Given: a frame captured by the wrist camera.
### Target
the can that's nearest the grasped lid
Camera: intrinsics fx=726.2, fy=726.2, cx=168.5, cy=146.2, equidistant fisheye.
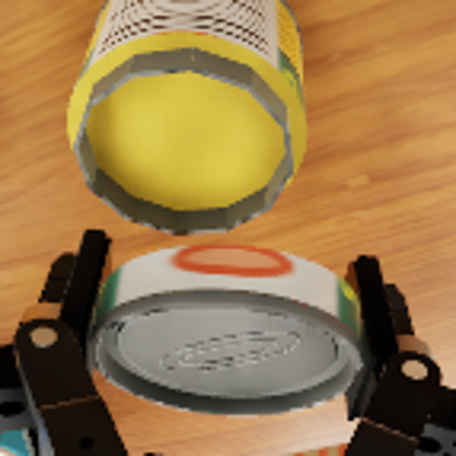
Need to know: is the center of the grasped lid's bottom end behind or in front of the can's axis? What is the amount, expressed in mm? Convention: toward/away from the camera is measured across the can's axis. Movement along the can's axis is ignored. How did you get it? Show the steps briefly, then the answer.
Leading end at (228, 316), can at (182, 159)
Gap along the axis ≈ 31.6 mm
Pushed straight on, it lands at (234, 222)
Its miss has a component of 58.4 px away from the viewer
Scale that way ≈ 2.8 px/mm
Offset = 58.4 / 2.8 = 20.9 mm
Answer: 20.9 mm behind

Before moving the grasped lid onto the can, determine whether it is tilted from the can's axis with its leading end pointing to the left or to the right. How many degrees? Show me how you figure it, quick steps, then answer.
Leading end at (228, 316)
10 mm back along its center line: (226, 353)
If it were straight, that would be at (226, 350)
The difference has a component of 0.0 px to the left
At about 4.31 px/mm, that's 0.0 / 4.31 = 0.0 mm
Its back end leans asin(0.0 / 10) = 0° that way
Answer: 0°

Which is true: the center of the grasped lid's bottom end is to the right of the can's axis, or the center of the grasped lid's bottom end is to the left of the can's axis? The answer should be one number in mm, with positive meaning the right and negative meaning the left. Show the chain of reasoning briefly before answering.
Leading end at (228, 316), can at (182, 159)
Gap along the axis ≈ 31.6 mm
Pushed straight on, it lands at (234, 222)
Its miss has a component of 57.1 px to the right
Scale that way ≈ 3.84 px/mm
Offset = 57.1 / 3.84 = 14.9 mm
Answer: 14.9

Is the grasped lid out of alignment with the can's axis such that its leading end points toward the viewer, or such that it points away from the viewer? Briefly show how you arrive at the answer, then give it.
Leading end at (228, 316)
10 mm back along its center line: (226, 353)
If it were straight, that would be at (226, 350)
The difference has a component of 3.9 px away from the viewer
At about 2.4 px/mm, that's 3.9 / 2.4 = 1.6 mm
Its back end leans asin(1.6 / 10) = 9° that way, so its leading end points toward the viewer
Answer: toward
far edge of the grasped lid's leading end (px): (219, 367)
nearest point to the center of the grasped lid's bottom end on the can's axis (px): (169, 253)
